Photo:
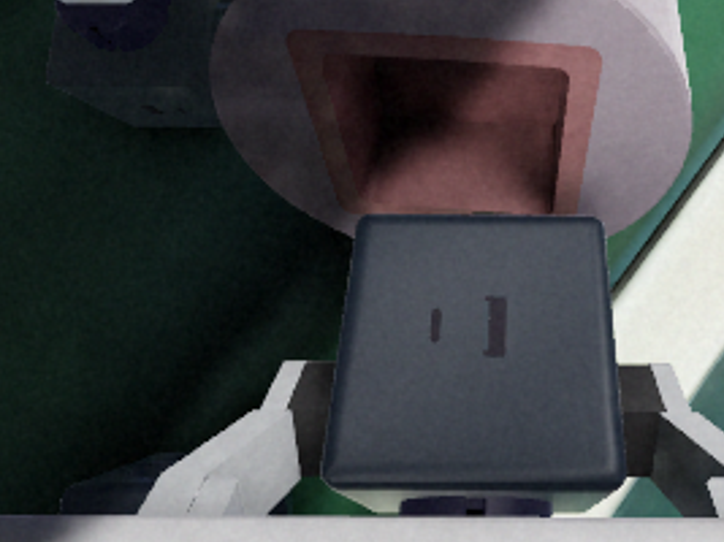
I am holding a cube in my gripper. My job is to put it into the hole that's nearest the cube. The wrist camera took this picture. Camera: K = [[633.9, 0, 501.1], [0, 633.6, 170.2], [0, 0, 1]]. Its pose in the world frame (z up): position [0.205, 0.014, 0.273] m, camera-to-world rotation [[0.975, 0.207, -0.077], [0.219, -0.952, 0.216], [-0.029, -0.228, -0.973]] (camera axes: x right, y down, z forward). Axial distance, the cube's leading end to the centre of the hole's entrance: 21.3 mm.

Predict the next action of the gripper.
Tilt the cube's tail end 5° left and 6° toward the camera, pivoting on its leading end. Shift the cube 12.9 mm left and 19.6 mm toward the camera. Then push it straight in.

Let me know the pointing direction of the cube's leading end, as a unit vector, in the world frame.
[-0.21, 0.92, -0.33]

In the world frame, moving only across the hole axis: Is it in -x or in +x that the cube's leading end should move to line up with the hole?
-x

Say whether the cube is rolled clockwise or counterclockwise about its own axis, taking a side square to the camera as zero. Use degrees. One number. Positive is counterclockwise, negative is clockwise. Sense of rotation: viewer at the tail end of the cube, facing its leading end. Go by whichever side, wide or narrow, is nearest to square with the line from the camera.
2

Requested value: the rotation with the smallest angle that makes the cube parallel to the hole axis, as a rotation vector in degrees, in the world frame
[-6, -3, -4]

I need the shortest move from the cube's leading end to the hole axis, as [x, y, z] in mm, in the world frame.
[-11.6, 7.6, 18.9]
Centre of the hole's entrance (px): (450,144)
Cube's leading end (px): (482,259)
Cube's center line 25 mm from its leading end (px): (480,353)
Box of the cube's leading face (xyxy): [361, 208, 599, 298]
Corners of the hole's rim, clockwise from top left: (317,51), (571,67), (552,215), (359,201)
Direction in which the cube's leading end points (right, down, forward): [0.01, -0.84, 0.54]
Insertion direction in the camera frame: [0.08, -0.78, 0.63]
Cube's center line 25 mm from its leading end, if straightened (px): (472,348)
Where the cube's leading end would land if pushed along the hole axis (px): (490,195)
